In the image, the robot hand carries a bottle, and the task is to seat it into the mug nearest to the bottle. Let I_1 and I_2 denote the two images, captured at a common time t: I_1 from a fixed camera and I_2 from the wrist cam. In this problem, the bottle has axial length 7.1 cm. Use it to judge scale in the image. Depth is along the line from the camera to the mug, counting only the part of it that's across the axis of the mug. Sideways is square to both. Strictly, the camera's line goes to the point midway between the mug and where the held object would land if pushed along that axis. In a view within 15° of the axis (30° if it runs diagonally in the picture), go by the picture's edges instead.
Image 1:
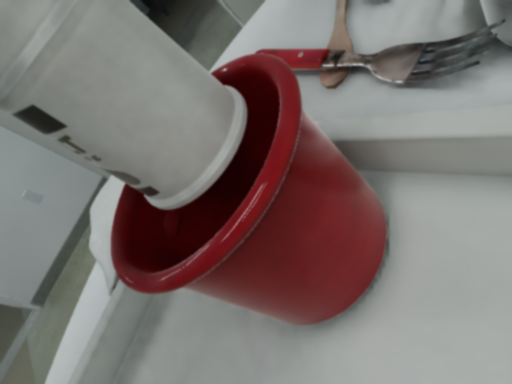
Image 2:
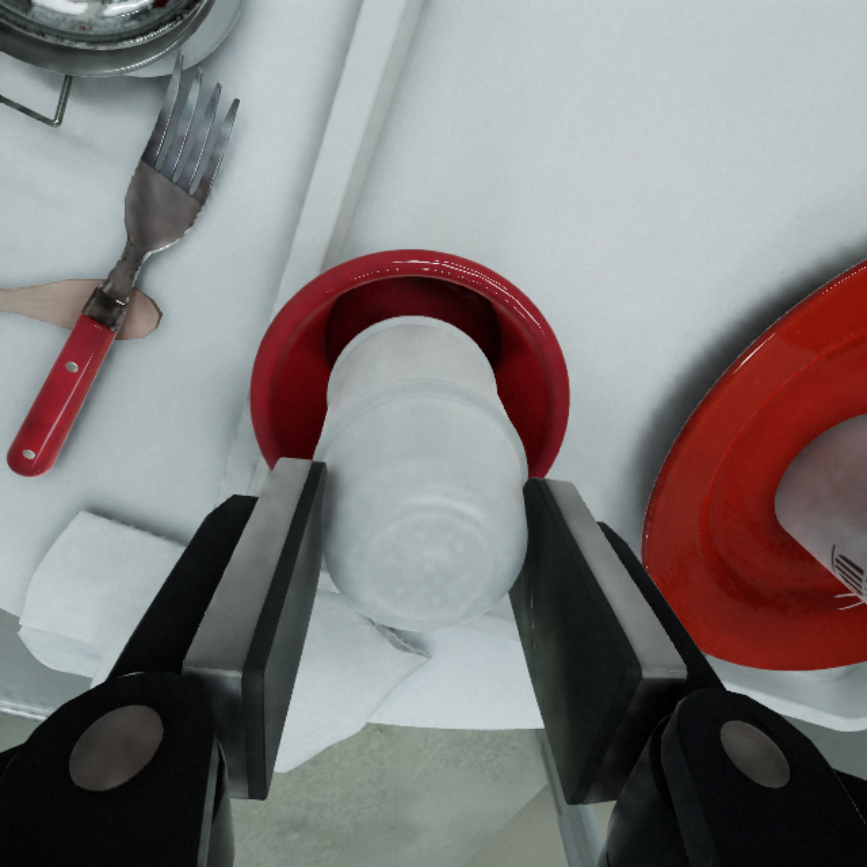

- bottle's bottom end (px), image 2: x=412, y=400
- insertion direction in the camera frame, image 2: [-0.06, -0.45, 0.89]
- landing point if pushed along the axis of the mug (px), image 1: x=200, y=151
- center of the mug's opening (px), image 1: x=187, y=157

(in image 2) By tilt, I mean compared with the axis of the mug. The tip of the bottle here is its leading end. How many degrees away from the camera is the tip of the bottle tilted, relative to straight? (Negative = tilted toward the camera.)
4°

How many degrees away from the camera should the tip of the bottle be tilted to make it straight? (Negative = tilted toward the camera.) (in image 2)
-4°
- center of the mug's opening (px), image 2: x=411, y=420

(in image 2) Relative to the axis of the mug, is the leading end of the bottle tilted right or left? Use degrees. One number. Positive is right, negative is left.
-1
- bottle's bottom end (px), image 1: x=193, y=147
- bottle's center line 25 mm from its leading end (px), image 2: x=416, y=436
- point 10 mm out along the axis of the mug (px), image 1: x=163, y=142
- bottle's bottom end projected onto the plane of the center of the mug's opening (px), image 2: x=412, y=396

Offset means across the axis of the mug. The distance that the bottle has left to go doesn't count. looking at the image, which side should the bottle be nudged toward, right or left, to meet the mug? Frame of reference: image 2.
left
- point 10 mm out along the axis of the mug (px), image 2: x=411, y=436
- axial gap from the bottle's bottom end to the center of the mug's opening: 3 mm

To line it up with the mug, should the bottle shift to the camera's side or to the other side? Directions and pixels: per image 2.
the other side

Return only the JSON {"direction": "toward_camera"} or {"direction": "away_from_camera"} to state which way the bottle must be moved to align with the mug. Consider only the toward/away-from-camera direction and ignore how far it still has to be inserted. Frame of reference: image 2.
{"direction": "away_from_camera"}

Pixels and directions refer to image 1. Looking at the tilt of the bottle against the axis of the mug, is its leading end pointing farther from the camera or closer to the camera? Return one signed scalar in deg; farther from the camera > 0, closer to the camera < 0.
3
